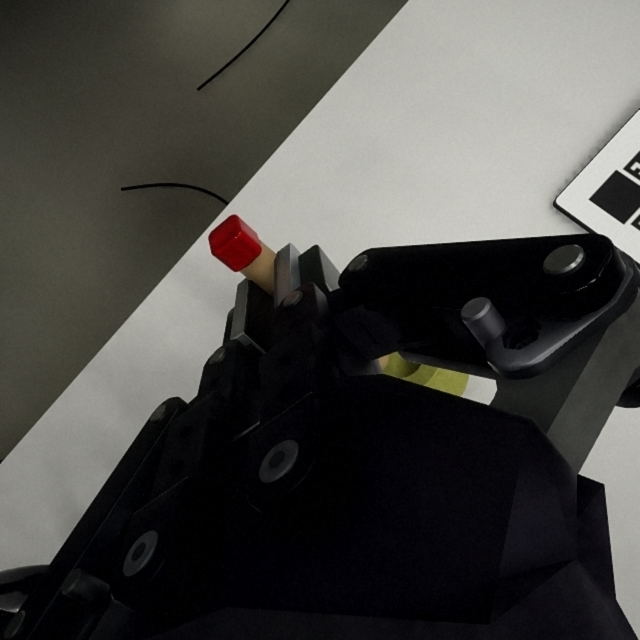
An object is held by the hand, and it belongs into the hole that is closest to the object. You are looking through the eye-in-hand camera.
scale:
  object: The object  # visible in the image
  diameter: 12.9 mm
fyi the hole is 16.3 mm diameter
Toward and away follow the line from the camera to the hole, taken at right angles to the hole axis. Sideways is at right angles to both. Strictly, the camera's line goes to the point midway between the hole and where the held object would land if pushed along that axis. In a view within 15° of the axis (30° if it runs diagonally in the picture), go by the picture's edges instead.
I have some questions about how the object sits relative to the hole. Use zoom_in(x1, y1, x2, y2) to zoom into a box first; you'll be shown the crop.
zoom_in(320, 310, 450, 440)
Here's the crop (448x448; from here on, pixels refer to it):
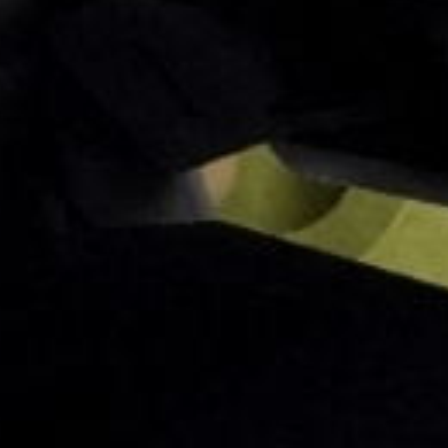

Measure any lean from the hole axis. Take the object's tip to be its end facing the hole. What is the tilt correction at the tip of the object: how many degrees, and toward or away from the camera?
11° toward the camera

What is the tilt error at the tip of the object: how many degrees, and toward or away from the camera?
11° away from the camera

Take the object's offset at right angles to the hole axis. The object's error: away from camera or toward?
Toward the camera.

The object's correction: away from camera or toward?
Away from the camera.

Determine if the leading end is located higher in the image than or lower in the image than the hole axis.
Lower

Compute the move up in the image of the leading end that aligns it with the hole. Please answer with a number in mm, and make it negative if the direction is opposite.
8.6
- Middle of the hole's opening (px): (301,172)
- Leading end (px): (185,172)
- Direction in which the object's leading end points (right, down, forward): [0.56, 0.47, 0.68]
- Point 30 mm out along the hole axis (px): (145,36)
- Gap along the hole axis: 17.5 mm
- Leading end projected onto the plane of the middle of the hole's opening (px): (276,247)
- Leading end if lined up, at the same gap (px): (213,95)
